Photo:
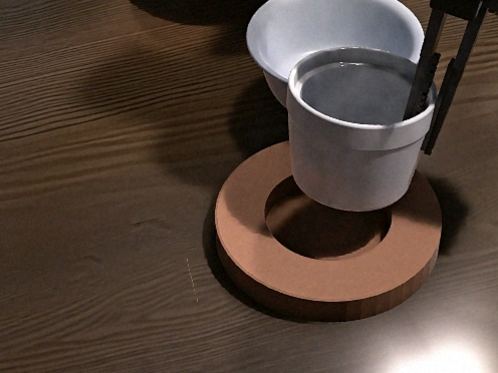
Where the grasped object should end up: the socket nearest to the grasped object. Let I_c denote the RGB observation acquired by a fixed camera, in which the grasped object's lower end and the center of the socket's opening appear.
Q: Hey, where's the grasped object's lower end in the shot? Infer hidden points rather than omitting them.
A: (350, 176)
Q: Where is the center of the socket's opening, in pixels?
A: (328, 212)
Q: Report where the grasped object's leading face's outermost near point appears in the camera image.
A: (348, 212)
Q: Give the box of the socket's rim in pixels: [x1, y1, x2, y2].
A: [264, 168, 392, 260]
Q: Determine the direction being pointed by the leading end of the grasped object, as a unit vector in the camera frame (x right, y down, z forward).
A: [-0.05, 0.79, 0.62]
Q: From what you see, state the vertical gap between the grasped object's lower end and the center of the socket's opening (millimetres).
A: 17.9 mm
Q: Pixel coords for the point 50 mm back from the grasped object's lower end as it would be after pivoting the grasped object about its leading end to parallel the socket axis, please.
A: (355, 114)
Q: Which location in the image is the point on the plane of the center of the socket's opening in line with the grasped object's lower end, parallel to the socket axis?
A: (348, 197)
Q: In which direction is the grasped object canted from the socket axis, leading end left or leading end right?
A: Left
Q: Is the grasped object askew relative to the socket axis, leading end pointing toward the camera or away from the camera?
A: Toward
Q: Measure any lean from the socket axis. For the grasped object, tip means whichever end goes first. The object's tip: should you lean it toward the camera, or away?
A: away
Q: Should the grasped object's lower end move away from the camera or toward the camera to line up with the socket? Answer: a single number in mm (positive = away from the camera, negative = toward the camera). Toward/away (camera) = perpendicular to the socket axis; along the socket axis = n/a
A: -14.1
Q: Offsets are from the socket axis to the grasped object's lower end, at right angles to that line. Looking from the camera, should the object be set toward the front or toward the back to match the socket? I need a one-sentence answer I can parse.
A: It should be set toward the front.
